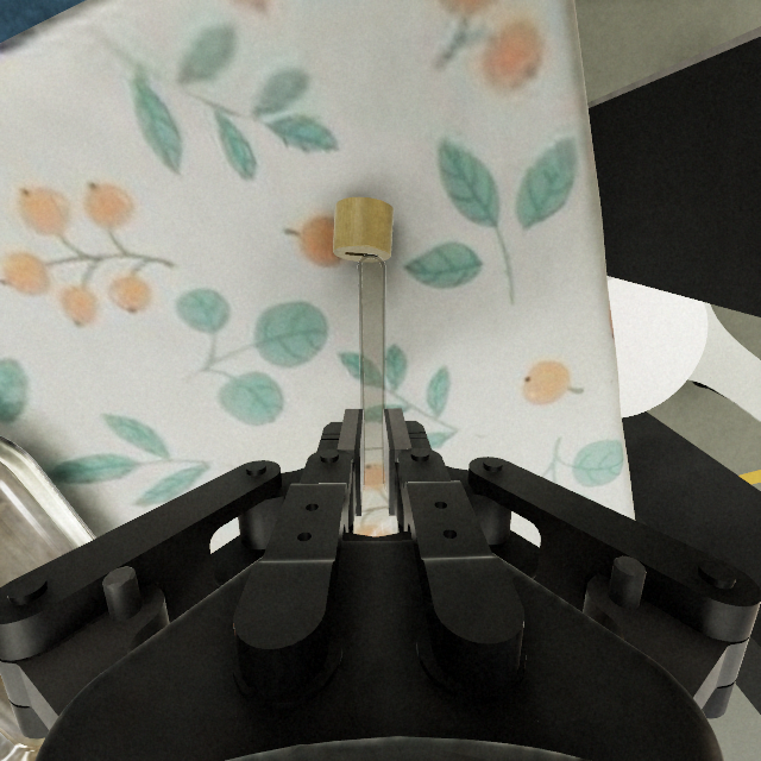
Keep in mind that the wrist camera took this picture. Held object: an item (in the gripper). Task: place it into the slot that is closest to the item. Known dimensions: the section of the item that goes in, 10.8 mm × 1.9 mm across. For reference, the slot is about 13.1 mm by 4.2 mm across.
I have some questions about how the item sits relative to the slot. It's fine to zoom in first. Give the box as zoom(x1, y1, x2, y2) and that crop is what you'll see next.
zoom(310, 220, 430, 340)
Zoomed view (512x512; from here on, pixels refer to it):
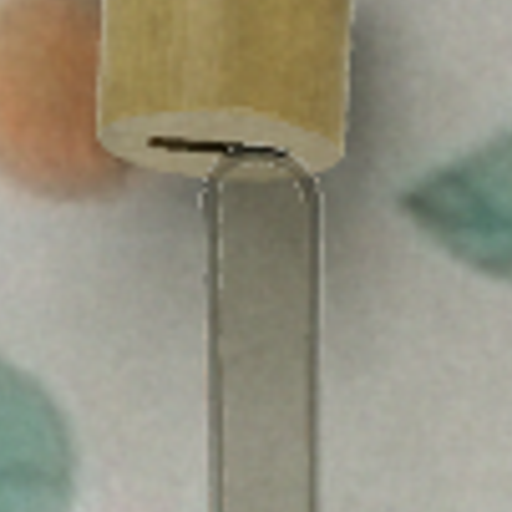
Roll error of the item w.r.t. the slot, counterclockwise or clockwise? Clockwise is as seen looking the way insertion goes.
clockwise
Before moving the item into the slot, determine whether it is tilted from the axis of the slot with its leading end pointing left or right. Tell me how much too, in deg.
4° left
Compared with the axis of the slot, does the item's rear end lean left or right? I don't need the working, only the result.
right
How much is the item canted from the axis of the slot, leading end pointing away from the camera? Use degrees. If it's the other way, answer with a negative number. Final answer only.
1
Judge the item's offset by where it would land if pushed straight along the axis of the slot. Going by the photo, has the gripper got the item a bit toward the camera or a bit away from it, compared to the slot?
A bit toward the camera, 4.3 mm.
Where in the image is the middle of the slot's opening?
[220, 148]
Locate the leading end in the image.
[261, 145]
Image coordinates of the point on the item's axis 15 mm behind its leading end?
[262, 316]
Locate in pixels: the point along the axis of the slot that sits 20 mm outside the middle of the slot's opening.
[207, 370]
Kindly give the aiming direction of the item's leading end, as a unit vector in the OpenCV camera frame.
[-0.01, -1.00, 0.00]
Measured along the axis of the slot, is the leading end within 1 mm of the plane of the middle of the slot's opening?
yes
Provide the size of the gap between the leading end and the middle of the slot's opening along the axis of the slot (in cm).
0.07
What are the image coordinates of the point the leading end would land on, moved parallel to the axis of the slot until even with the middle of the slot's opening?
[262, 138]
